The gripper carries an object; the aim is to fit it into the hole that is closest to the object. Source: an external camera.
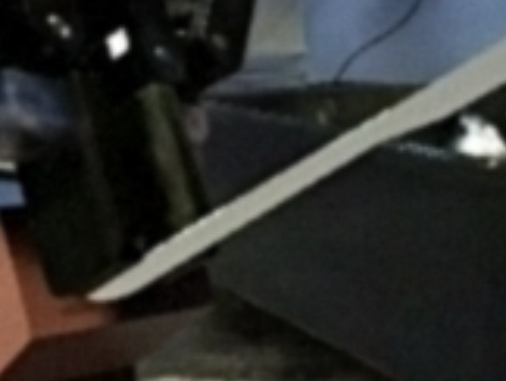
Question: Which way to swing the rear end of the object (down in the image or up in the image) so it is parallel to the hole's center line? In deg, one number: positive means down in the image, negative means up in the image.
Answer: 11
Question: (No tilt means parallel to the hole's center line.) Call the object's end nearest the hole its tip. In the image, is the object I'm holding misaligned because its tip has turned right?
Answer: No
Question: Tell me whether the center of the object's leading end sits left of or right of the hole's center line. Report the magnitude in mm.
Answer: 0 mm
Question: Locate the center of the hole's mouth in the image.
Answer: (92,306)
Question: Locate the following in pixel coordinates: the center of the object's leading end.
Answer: (98,297)
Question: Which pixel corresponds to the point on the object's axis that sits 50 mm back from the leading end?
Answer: (287,185)
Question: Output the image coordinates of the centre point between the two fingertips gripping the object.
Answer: (139,275)
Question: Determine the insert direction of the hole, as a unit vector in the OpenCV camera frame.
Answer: [-0.55, 0.32, 0.77]
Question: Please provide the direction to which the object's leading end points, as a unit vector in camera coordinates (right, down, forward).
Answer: [-0.80, 0.40, 0.45]
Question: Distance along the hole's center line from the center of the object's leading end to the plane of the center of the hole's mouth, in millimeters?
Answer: 6 mm
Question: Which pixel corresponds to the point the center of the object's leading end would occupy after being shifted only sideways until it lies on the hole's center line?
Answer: (100,297)
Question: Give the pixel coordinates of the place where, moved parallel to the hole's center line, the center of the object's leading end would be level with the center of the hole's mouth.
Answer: (89,305)
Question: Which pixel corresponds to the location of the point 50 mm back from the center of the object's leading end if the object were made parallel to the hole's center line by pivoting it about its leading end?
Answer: (195,200)
